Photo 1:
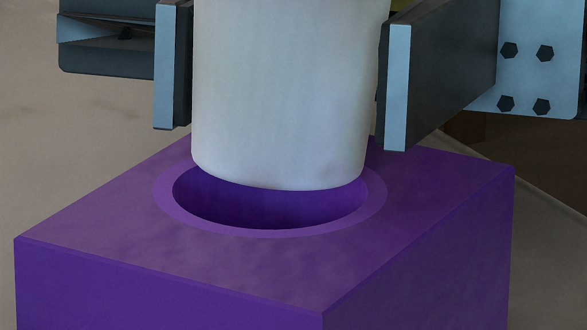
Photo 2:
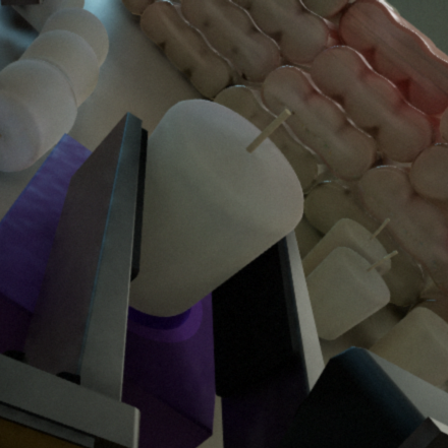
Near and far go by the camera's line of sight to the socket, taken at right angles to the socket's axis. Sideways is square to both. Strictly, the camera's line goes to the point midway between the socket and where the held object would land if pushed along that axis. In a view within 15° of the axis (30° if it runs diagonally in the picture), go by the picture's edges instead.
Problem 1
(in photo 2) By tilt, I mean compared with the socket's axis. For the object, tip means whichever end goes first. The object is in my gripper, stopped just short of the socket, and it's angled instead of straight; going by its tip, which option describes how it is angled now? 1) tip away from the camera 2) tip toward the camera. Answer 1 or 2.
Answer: 1

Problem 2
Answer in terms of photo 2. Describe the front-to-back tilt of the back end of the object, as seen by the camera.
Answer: Leaning toward the camera

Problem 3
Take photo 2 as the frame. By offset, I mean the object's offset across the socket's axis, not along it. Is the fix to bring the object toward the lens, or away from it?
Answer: Away from the lens, 1.9 mm.

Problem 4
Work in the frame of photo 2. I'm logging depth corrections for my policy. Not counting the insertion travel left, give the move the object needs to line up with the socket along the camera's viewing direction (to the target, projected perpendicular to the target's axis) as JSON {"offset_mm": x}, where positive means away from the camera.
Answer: {"offset_mm": 1.9}

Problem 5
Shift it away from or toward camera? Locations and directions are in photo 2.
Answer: Away
